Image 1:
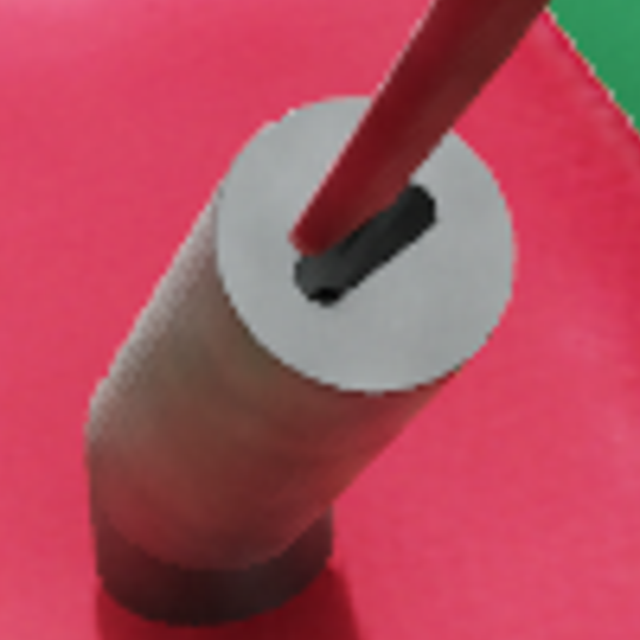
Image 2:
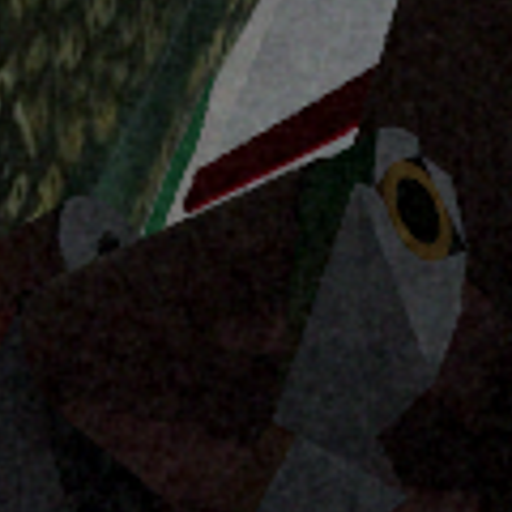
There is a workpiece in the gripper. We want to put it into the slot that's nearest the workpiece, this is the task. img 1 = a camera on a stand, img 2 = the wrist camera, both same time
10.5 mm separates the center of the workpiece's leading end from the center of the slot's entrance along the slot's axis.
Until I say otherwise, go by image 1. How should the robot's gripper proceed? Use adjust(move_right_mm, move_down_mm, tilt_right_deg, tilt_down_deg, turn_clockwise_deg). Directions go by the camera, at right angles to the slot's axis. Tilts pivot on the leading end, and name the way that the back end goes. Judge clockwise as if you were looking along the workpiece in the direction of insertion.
adjust(3.6, -2.3, 0, 0, 0)

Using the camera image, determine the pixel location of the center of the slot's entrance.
(366, 243)

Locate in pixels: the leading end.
(338, 220)

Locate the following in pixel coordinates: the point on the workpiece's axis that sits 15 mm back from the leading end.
(414, 113)

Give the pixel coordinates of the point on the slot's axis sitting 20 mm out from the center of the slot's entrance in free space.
(470, 107)

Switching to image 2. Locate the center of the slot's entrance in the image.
(106, 256)

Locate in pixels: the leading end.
(188, 194)

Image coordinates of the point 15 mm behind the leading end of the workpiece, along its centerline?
(297, 134)

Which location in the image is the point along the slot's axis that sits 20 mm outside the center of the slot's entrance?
(247, 180)

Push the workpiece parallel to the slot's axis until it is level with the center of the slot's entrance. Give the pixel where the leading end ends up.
(116, 233)

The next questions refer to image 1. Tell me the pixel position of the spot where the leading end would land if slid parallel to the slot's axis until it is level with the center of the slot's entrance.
(291, 285)

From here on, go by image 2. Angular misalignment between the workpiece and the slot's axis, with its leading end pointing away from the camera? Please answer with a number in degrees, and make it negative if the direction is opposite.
0

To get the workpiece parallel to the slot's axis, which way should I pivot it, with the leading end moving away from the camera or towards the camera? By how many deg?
0°
